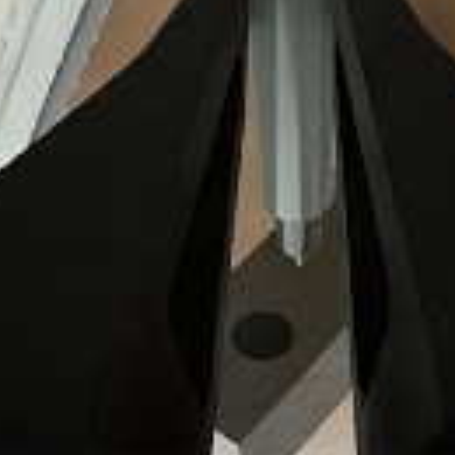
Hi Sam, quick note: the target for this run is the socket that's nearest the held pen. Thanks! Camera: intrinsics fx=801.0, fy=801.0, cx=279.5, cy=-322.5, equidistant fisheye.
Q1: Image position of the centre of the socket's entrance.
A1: (262, 335)

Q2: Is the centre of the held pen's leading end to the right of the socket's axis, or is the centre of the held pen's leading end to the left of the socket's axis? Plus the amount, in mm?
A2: Right, 8 mm

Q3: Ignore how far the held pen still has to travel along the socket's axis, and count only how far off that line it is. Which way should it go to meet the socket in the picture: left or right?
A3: Left

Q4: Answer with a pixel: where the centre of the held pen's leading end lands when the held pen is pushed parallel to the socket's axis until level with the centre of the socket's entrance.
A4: (298, 341)

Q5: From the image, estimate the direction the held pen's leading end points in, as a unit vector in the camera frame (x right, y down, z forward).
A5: [0.03, 0.97, 0.26]

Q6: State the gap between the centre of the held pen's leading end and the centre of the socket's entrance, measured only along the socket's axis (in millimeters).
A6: 38 mm

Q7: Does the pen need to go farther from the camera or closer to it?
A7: Farther from the camera, by 2 mm.

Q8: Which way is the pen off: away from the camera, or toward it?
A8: toward

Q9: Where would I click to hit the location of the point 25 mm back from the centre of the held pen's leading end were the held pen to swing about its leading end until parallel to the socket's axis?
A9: (300, 191)

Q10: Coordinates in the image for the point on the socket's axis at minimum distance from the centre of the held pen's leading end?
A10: (258, 255)

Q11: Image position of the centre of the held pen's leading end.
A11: (299, 262)
